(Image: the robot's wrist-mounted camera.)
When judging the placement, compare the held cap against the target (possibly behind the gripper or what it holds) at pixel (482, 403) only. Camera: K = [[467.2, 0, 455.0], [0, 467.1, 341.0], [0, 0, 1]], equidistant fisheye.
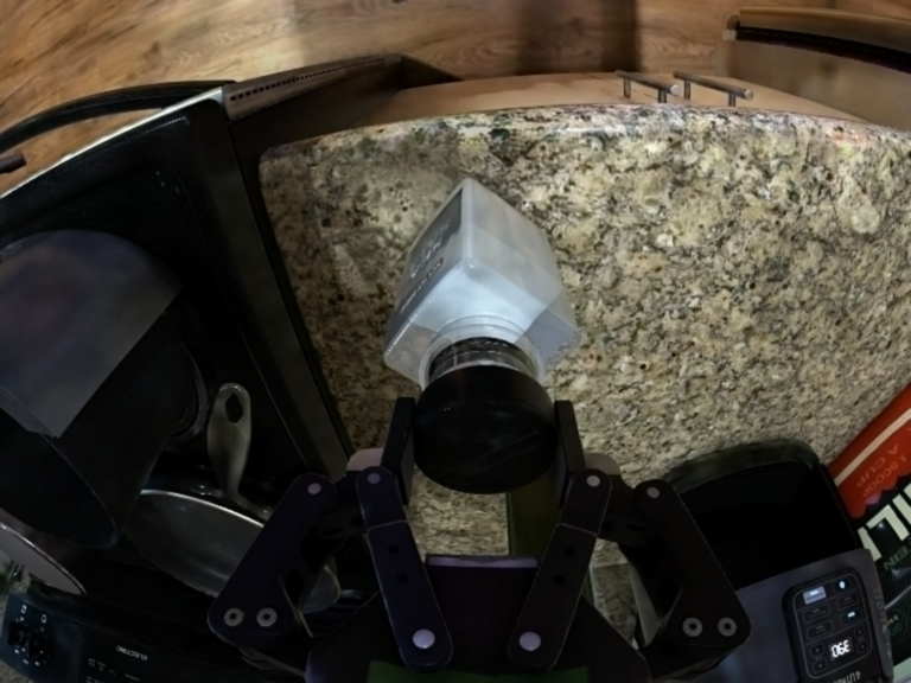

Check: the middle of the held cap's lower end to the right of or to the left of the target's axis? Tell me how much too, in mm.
right, 0.7 mm
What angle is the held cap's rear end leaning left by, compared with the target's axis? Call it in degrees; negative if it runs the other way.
+1
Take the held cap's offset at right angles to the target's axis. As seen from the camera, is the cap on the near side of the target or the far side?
near
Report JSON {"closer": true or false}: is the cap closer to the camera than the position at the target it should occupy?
{"closer": true}
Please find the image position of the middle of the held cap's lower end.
[484, 416]
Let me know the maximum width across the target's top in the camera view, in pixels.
117 px
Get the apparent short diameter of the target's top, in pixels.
84 px
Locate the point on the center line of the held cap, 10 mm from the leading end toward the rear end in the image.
[484, 435]
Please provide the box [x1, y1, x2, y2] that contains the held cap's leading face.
[415, 363, 553, 459]
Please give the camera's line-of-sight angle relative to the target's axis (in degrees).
44°
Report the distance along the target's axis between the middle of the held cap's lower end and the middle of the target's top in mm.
11.2 mm
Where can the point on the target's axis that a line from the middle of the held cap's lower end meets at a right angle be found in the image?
[482, 422]
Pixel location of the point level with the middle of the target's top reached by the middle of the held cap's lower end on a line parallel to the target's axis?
[483, 397]
